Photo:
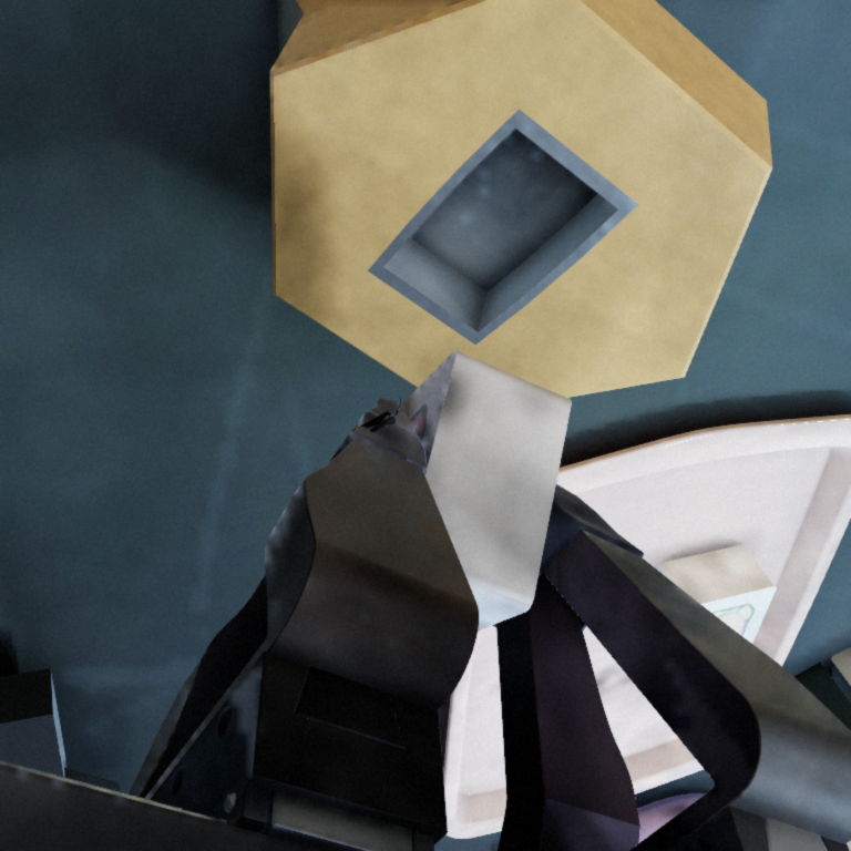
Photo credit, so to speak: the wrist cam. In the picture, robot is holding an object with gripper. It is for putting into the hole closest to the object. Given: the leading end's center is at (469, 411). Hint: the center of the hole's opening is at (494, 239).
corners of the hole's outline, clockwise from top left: (513, 126), (620, 211), (479, 333), (381, 265)
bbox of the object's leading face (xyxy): [380, 346, 573, 464]
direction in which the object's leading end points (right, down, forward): [0.23, -0.87, 0.44]
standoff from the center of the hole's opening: 23.0 mm
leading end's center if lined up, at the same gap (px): (475, 324)
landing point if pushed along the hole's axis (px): (488, 326)
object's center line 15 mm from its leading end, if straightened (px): (456, 475)
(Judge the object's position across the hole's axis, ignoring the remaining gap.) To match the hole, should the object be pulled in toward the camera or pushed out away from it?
Pulled in
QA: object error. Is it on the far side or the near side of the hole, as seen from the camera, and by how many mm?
Far side, 20.1 mm
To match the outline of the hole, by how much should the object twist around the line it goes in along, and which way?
Clockwise, 10.3°.
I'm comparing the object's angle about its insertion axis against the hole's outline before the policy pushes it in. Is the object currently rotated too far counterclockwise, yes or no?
Yes.
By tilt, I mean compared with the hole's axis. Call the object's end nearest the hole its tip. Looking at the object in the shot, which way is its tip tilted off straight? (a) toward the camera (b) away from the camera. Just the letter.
a
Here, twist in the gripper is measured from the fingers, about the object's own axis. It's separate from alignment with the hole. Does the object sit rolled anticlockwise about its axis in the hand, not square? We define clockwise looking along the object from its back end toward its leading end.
yes
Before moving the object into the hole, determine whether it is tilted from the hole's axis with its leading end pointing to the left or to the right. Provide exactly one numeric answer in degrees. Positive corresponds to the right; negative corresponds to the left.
1.4
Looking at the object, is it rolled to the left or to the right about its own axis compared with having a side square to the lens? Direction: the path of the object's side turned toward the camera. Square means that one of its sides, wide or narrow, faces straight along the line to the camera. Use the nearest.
right
